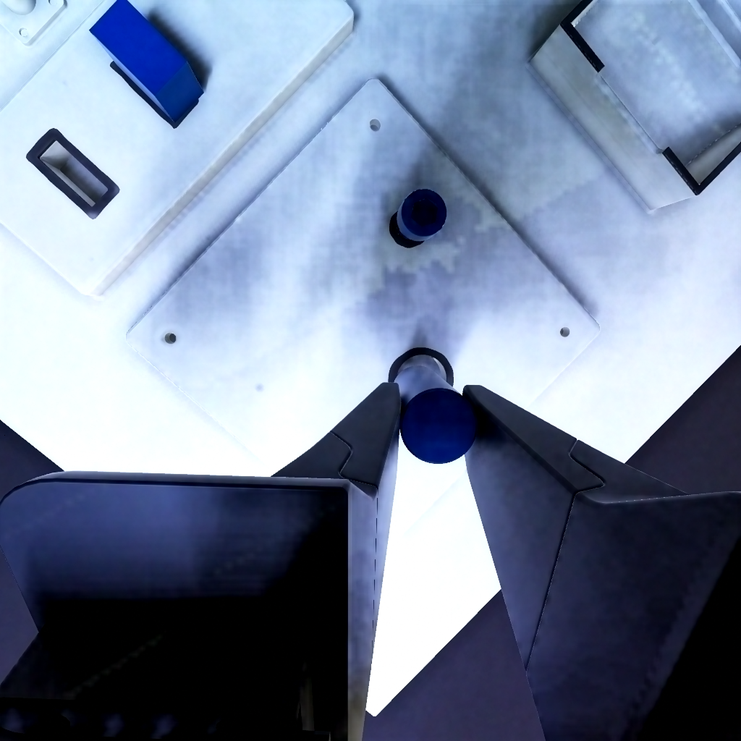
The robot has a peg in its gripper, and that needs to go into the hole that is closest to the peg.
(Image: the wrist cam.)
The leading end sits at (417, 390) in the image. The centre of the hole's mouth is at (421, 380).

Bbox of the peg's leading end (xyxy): [392, 365, 442, 415]
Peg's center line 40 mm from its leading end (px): (432, 416)
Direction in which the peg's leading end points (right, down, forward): [0.02, -0.10, 0.99]
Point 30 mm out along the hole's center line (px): (446, 396)
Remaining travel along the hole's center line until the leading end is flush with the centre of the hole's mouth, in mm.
Unclear when looking along the axis: roughly 0 to 10 mm. A look from the side would settle it.
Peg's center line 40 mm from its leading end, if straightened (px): (454, 419)
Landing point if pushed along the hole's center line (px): (414, 387)
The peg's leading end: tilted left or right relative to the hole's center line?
Right
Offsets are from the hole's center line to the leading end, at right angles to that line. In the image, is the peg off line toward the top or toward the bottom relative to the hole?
Toward the bottom
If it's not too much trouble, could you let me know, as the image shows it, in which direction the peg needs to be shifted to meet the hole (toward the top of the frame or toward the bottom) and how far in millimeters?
Toward the top of the frame, 2 mm
